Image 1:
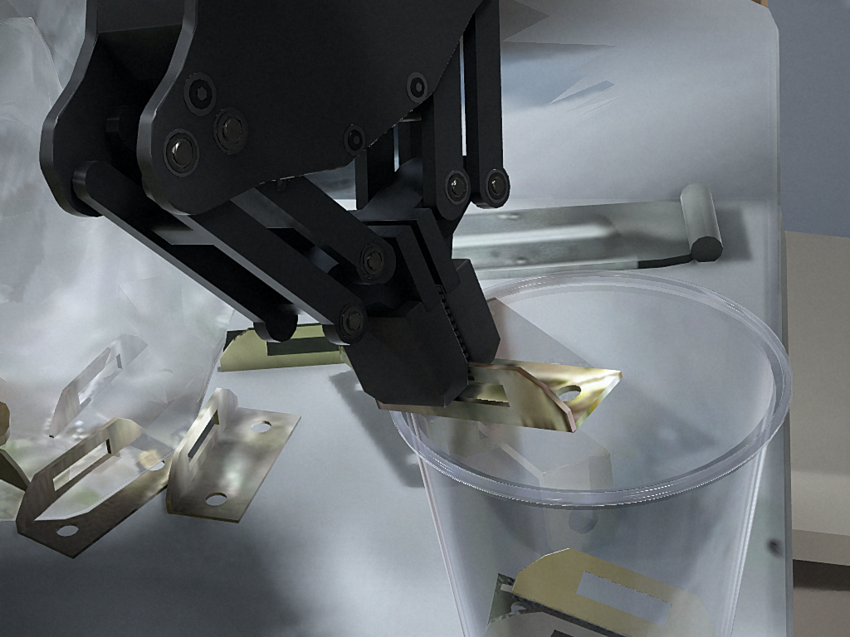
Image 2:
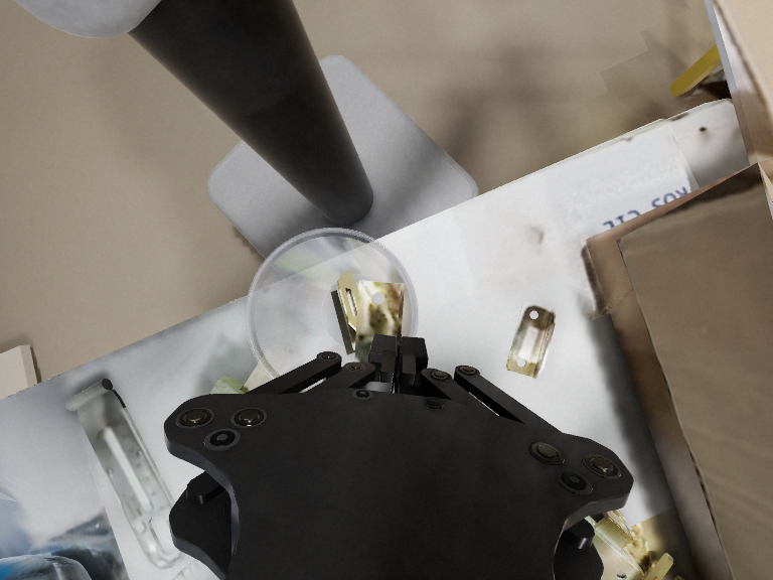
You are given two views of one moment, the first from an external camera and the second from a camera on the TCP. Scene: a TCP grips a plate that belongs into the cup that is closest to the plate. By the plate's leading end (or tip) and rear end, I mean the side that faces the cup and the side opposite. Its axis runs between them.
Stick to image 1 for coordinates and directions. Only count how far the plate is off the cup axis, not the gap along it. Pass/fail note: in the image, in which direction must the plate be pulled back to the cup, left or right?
Right

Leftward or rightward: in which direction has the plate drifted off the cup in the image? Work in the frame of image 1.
Leftward

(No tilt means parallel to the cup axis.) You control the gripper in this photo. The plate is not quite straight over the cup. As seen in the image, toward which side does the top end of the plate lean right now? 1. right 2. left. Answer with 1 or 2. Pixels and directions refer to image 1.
2

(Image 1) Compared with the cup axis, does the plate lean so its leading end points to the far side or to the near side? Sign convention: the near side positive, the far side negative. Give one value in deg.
3.4

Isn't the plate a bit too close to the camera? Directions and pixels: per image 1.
Yes

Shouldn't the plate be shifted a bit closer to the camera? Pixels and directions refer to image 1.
No
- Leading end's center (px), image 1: (499, 394)
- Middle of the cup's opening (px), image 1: (588, 374)
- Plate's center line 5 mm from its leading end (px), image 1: (491, 369)
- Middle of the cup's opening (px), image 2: (329, 315)
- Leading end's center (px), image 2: (378, 333)
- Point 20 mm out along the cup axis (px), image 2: (316, 316)
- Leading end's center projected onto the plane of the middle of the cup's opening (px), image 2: (380, 332)
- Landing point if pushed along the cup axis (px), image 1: (501, 427)

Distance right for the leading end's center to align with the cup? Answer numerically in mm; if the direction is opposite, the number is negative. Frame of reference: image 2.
-20.2

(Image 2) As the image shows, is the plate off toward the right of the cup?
Yes

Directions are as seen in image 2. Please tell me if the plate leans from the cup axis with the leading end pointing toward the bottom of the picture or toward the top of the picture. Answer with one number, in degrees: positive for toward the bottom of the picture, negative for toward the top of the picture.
-12.8

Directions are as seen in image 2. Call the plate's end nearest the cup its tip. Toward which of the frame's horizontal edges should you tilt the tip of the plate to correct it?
Toward the bottom edge
